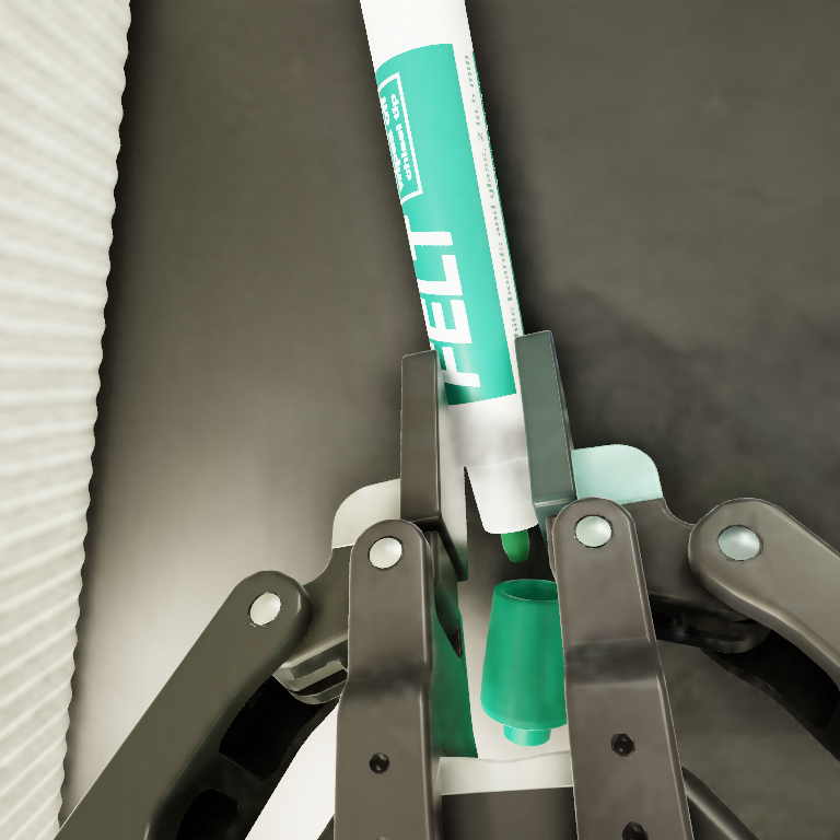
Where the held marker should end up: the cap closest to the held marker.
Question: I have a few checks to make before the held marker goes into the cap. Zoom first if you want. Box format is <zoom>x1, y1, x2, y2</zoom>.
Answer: <zoom>310, 290, 670, 650</zoom>
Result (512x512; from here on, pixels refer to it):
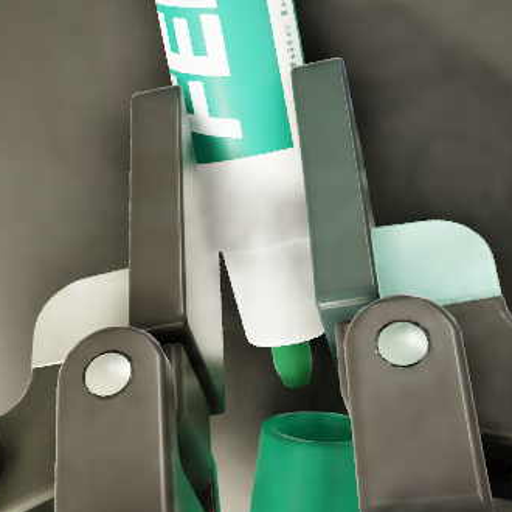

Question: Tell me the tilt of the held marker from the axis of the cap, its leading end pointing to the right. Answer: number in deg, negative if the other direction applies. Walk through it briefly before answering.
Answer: Leading end at (297, 385)
50 mm back along its center line: (228, 22)
If it were straight, that would be at (317, 15)
The difference has a component of 87.9 px to the left
At about 7.53 px/mm, that's 87.9 / 7.53 = 11.7 mm
Its tail end leans asin(11.7 / 50) = 14° that way, so its leading end points to the right
=> 14

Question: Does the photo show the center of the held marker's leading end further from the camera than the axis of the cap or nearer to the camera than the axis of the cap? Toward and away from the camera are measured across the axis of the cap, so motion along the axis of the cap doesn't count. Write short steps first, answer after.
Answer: Leading end at (297, 385), cap at (321, 427)
Gap along the axis ≈ 5.2 mm
Pushed straight in, it lands at (295, 422)
Its miss has a component of 2.9 px further from the camera
Scale that way ≈ 2.06 px/mm
Offset = 2.9 / 2.06 = 1.4 mm
=> further

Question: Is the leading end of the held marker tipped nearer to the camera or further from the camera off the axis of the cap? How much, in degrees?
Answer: 3° further

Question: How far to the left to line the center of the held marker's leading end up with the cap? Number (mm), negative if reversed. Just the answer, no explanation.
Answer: -3.5

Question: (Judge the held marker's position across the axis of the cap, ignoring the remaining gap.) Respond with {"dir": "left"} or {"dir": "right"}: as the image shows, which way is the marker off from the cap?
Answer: {"dir": "left"}
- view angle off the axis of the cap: 74°
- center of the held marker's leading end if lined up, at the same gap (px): (323, 389)
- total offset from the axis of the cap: 3.8 mm
